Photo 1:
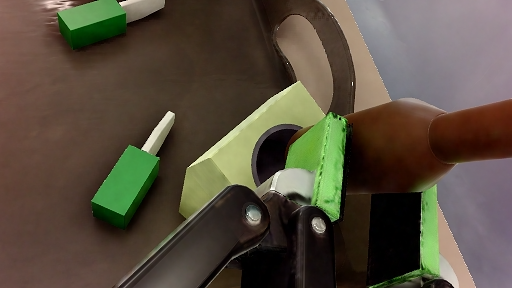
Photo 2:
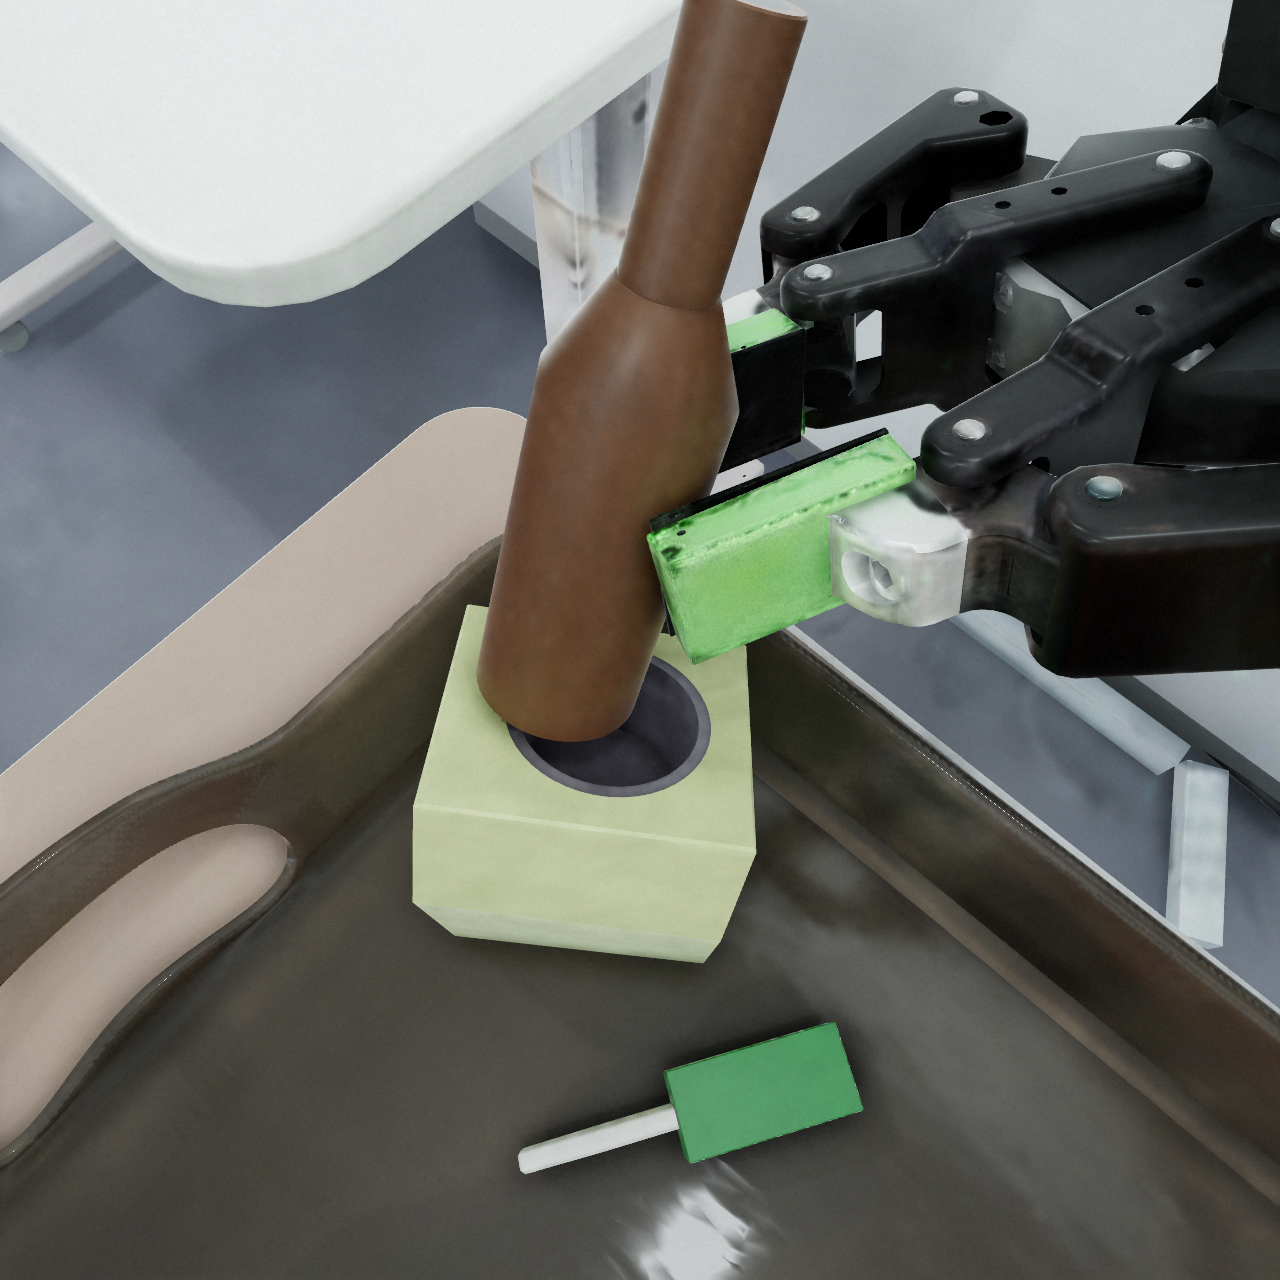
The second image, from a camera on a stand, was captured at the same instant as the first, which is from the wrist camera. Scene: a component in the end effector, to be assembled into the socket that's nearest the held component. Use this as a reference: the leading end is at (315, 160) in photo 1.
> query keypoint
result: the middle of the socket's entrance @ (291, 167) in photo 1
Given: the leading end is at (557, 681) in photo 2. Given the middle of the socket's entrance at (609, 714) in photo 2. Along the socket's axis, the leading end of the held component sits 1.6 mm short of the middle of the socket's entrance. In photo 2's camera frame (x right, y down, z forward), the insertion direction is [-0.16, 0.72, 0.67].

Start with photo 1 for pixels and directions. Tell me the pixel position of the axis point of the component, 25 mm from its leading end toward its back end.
(350, 154)

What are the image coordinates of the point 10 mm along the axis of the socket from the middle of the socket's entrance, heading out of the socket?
(305, 163)

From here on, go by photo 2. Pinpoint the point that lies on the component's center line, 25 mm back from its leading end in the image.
(588, 570)

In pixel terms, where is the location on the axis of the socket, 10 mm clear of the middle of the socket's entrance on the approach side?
(617, 673)

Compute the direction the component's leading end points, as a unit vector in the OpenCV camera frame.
[-0.25, 0.73, 0.64]

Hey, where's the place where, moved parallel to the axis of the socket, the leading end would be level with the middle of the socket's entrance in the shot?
(556, 688)

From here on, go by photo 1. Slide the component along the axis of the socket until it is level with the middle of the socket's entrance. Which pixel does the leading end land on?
(313, 161)

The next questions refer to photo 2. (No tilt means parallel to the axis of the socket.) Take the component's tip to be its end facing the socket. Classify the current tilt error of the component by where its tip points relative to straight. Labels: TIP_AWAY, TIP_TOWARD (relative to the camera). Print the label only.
TIP_TOWARD

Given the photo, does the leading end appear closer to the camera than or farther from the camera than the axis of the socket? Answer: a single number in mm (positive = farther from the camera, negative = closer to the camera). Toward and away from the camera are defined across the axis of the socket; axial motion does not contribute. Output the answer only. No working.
4.0

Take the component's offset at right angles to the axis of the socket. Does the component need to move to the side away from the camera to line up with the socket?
No
